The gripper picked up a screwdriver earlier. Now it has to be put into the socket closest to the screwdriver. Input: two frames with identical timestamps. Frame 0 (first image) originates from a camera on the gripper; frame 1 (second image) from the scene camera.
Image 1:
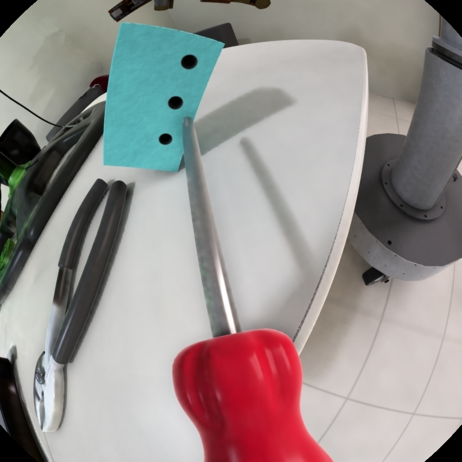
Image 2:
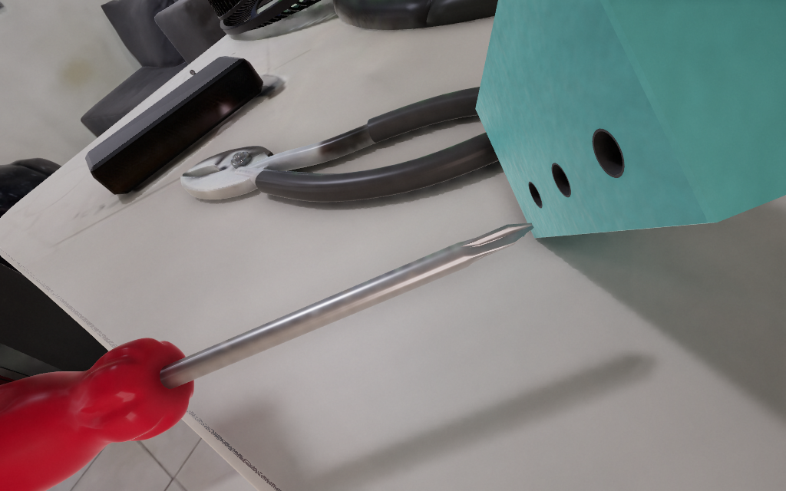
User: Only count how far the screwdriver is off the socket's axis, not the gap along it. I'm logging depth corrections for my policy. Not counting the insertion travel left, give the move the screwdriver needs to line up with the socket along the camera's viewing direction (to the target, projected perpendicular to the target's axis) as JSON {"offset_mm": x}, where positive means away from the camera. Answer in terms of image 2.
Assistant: {"offset_mm": -3.5}

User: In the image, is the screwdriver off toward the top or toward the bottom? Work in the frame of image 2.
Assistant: Bottom

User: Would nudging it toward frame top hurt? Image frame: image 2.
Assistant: No

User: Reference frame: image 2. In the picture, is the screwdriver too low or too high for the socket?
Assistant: It's too low in the picture.
